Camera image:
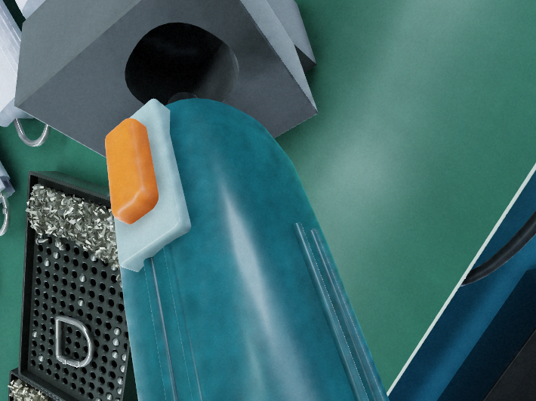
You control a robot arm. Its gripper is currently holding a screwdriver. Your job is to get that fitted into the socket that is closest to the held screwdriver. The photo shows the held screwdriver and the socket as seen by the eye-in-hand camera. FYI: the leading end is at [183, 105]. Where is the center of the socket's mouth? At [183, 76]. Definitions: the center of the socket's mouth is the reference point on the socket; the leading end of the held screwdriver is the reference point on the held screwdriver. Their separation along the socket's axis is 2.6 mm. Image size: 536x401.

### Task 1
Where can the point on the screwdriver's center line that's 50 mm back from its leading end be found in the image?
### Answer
[225, 260]

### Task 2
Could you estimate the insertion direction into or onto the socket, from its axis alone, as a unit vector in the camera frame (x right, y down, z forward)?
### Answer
[-0.20, -0.88, 0.43]

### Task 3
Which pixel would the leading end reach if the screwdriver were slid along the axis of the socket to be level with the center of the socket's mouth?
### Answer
[182, 98]

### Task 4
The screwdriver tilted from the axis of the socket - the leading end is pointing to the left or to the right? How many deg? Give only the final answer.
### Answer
Left, 4°

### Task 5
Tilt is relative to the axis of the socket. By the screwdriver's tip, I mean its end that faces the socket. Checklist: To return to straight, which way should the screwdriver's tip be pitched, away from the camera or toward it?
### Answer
The tip should be pitched 6° toward the camera.

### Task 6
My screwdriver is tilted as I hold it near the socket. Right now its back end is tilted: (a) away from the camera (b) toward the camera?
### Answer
b

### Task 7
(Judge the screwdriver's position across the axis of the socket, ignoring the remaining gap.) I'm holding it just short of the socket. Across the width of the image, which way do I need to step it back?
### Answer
To the right.

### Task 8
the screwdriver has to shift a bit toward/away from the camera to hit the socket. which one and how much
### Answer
toward, 7.2 mm

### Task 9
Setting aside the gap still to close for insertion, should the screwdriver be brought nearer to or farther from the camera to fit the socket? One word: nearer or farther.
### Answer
nearer

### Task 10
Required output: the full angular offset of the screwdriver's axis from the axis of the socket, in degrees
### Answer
7°

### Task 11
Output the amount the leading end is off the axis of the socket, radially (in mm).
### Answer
7.3 mm
